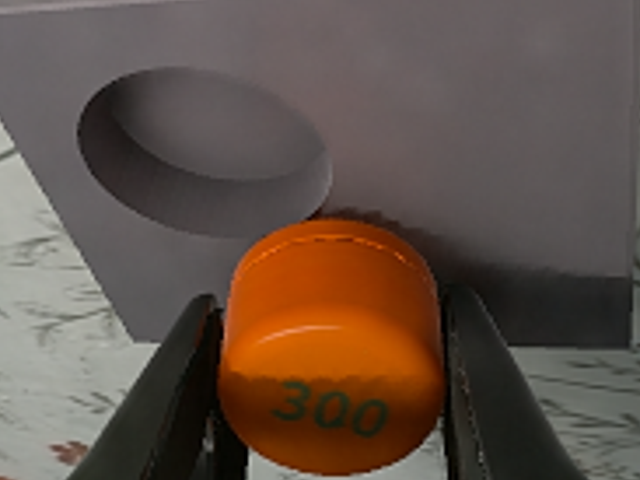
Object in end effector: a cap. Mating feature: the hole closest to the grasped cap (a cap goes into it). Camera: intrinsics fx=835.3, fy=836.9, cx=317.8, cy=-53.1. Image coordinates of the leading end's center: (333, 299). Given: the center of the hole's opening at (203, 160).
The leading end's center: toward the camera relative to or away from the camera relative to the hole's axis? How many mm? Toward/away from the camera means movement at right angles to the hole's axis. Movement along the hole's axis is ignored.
away, 17.7 mm

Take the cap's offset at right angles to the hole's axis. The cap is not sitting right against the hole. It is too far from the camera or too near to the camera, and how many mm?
Too far from the camera, by 17.7 mm.

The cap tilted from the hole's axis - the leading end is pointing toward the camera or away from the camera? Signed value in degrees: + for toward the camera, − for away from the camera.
-14

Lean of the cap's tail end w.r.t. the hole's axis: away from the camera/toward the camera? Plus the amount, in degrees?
toward, 14°

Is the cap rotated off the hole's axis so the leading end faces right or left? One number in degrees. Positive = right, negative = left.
-3

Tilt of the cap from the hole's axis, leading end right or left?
left

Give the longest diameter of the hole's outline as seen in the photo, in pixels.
260 px

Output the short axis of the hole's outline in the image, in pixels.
162 px

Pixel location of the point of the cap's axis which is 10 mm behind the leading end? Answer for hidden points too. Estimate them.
(332, 356)

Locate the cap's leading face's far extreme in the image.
(317, 372)

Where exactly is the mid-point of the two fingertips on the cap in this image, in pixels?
(337, 329)

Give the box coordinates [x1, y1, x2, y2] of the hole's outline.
[77, 67, 331, 238]

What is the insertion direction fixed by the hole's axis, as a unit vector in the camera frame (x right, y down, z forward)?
[0.12, -0.60, 0.79]

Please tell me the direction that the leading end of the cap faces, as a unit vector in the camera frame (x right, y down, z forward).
[0.03, -0.39, 0.92]

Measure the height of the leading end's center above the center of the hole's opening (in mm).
6.4 mm

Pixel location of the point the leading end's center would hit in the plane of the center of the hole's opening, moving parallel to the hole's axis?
(337, 260)

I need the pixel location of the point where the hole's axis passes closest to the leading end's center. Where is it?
(192, 198)
